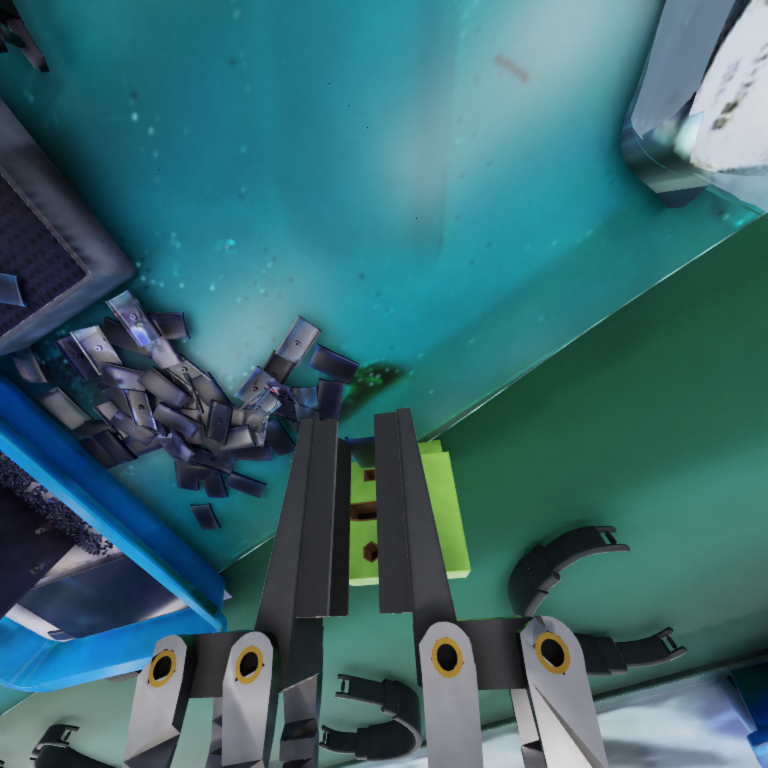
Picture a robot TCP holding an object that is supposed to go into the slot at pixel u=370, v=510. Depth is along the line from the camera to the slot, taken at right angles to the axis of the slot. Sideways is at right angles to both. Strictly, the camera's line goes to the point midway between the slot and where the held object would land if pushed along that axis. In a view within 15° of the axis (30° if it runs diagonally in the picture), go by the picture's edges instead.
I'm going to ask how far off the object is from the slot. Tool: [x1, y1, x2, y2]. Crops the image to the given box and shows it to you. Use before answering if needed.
[290, 430, 430, 570]
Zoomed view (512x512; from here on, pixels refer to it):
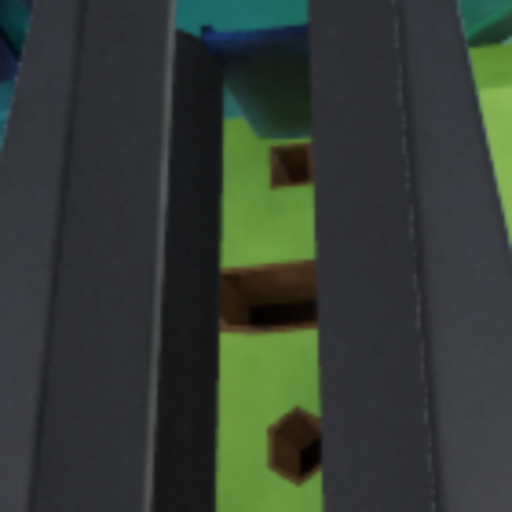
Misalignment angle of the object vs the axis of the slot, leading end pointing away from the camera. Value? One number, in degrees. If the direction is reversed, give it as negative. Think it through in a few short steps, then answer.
If it were straight, the object would be seen about 24° from end-on
It's seen about 23° from end-on
Its back end leans 24 - 23 = 1° toward the camera, so its leading end points away from the camera
So: +1
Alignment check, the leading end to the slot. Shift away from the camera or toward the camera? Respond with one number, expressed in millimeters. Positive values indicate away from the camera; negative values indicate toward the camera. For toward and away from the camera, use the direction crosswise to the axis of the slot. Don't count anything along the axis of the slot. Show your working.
Leading end at (317, 128), slot at (294, 295)
Gap along the axis ≈ 14.9 mm
Pushed straight in, it lands at (337, 170)
Its miss has a component of 79.9 px away from the camera
Scale that way ≈ 7.6 px/mm
Offset = 79.9 / 7.6 = 10.5 mm
So: -10.5
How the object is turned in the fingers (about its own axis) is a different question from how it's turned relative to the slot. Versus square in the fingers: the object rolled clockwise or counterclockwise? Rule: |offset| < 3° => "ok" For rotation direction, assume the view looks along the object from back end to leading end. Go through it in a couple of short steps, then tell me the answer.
Across its leading end, its midline runs from (256, 135) to (379, 122)
Square in the fingers, that would run from (256, 134) to (379, 122)
So it's rolled about 0°
So: ok
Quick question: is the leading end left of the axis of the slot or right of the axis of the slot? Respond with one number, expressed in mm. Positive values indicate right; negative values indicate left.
+12.8
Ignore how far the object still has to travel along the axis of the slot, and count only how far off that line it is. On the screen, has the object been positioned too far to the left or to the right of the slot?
It has been positioned too far to the right.
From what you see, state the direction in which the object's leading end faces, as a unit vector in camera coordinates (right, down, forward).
[0.15, 0.58, 0.80]
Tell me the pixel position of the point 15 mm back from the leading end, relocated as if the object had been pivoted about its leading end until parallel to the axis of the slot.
(294, 78)
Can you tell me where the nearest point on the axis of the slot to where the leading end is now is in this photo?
(269, 262)
